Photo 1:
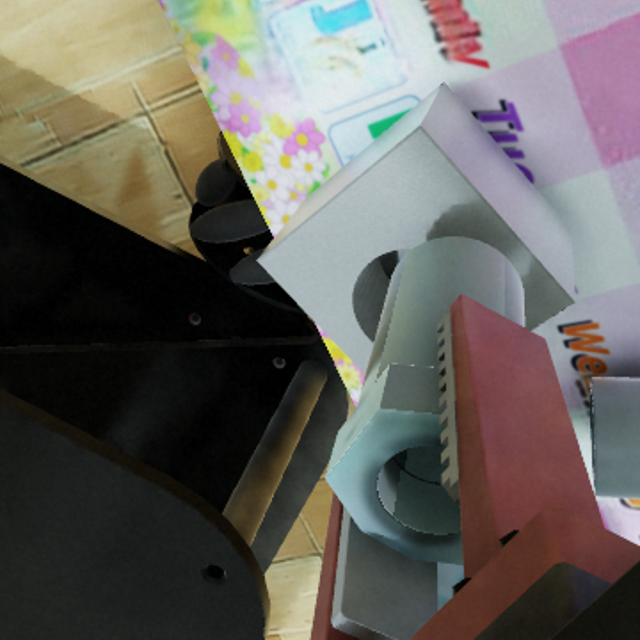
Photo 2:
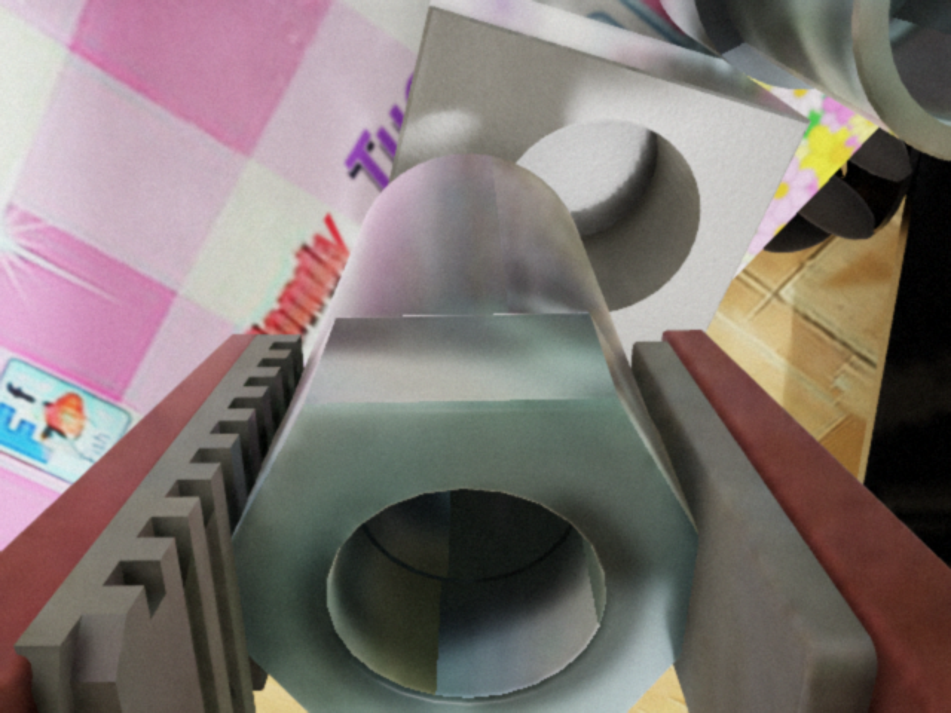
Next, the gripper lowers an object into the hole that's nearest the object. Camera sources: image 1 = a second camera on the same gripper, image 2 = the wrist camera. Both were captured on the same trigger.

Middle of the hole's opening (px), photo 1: (413, 306)
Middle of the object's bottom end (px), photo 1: (455, 296)
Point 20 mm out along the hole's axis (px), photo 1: (401, 343)
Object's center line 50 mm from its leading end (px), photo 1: (440, 435)
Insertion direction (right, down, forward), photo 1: [0.20, -0.37, 0.91]
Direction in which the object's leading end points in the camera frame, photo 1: [0.15, -0.41, 0.90]
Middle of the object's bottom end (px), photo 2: (468, 267)
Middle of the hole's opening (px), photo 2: (596, 223)
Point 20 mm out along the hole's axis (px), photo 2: (614, 273)
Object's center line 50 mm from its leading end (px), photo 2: (467, 478)
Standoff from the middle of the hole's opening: 23.9 mm
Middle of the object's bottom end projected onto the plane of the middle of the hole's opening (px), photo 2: (470, 207)
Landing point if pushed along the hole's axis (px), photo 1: (465, 255)
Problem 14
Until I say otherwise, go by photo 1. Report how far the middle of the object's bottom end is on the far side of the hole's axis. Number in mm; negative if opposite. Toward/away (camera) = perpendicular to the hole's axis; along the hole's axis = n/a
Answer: -19.3
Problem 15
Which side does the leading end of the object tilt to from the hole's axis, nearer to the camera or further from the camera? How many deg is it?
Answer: Nearer, 2°
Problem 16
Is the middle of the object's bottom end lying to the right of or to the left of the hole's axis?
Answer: Right
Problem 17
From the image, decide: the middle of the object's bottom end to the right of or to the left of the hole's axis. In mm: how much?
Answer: Right, 9.7 mm
